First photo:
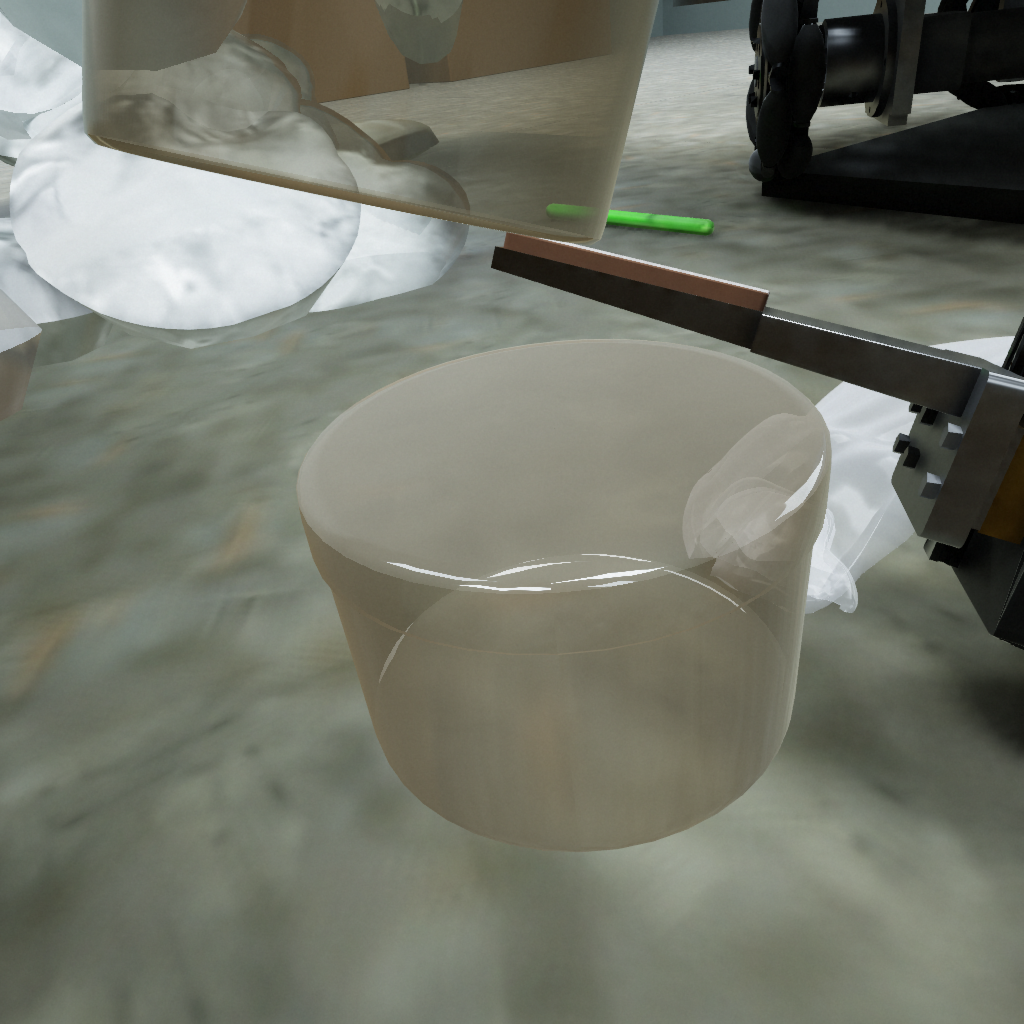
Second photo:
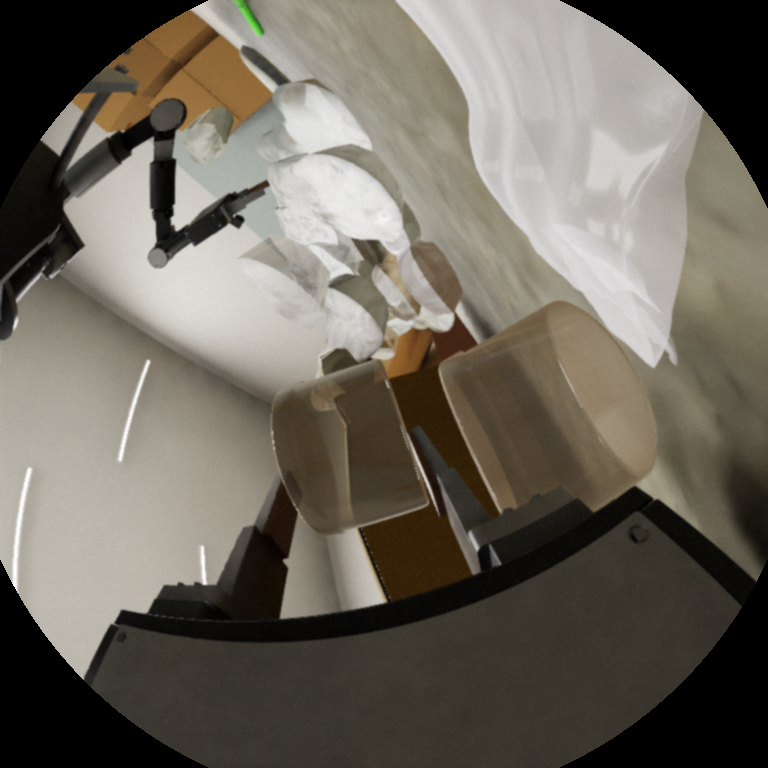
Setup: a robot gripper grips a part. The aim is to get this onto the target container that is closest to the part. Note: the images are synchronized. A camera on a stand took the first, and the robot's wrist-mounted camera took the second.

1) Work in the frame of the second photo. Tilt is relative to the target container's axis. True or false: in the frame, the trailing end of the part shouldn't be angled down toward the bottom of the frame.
False
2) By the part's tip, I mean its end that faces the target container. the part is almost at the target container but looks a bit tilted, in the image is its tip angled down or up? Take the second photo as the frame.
its tip is angled down.
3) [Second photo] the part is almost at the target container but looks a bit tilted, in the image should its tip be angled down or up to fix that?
its tip should be angled up.
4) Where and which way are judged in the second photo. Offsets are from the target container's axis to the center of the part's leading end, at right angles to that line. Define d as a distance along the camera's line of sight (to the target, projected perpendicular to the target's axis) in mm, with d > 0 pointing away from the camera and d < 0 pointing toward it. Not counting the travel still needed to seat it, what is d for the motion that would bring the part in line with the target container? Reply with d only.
-26
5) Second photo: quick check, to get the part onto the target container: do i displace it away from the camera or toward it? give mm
toward the camera, 26 mm
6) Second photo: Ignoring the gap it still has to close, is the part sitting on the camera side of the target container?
No
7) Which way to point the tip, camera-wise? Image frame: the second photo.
Toward the camera.
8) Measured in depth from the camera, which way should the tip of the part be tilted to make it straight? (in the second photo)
Toward the camera
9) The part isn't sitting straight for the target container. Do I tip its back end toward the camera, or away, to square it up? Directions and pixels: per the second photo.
Away
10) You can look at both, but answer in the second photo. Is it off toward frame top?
Yes
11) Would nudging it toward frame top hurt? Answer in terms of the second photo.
Yes
